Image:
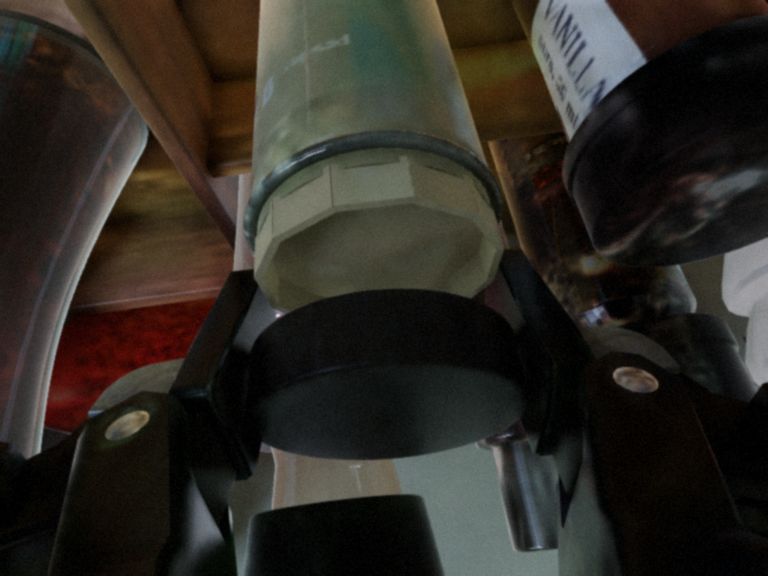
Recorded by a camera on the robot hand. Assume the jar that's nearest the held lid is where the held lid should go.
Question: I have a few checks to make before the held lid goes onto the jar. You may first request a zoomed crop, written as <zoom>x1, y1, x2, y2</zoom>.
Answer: <zoom>170, 90, 580, 500</zoom>
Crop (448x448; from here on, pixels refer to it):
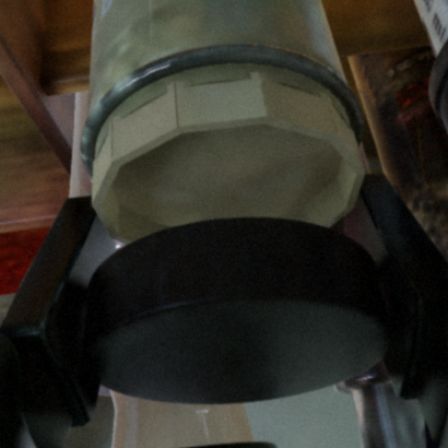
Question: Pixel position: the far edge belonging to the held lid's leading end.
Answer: x=239, y=347
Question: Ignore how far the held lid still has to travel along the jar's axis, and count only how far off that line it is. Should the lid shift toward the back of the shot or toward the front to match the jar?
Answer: Toward the front
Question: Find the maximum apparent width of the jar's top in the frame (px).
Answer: 269 px
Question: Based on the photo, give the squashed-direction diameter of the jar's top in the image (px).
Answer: 140 px
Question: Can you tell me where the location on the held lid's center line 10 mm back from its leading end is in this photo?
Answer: x=237, y=353
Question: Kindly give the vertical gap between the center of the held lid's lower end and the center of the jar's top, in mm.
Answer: 11.1 mm
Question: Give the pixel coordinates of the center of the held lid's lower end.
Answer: x=233, y=297
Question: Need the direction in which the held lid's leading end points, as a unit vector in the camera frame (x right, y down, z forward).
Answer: [-0.07, -0.82, 0.57]
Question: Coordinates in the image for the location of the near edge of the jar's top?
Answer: x=221, y=117
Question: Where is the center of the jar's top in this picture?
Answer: x=230, y=206
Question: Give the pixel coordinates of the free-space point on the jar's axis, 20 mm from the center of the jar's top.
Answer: x=245, y=324
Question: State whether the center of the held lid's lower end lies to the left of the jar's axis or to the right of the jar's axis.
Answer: Left
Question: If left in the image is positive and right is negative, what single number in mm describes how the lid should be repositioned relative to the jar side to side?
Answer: -1.4 mm
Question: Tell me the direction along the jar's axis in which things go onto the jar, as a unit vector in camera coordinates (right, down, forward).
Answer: [-0.11, -0.86, 0.49]
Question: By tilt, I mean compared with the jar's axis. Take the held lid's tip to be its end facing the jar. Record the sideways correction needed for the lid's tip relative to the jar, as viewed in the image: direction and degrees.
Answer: Left, 2°
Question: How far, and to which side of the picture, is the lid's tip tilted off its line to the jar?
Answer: 2° to the right
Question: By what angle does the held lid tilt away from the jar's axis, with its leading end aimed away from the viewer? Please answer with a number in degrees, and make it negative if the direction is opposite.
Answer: 6
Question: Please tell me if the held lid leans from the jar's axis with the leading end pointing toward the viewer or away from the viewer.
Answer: Away
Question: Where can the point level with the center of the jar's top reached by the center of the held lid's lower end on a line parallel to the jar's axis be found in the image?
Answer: x=227, y=242
